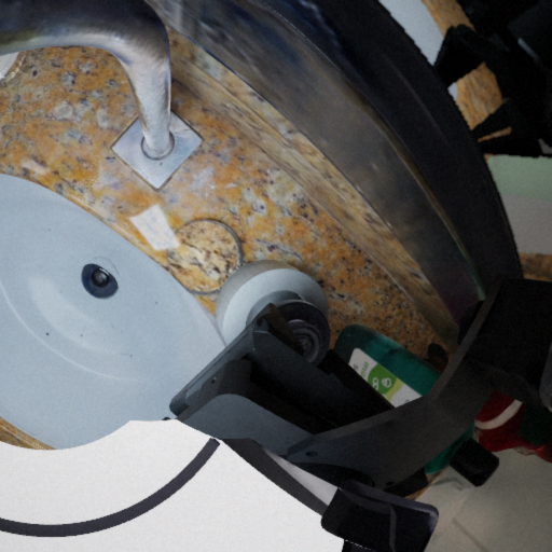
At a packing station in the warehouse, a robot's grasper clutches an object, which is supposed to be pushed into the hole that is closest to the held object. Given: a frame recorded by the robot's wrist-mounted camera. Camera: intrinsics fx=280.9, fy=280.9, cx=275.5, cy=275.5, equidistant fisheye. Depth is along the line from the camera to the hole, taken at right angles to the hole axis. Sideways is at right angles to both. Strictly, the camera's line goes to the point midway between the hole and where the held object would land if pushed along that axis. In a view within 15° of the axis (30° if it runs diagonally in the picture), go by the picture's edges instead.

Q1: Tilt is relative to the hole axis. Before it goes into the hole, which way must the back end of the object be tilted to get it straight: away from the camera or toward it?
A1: The back end must be tilted 13° away from the camera.
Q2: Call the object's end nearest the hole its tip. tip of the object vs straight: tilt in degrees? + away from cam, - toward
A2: +13°
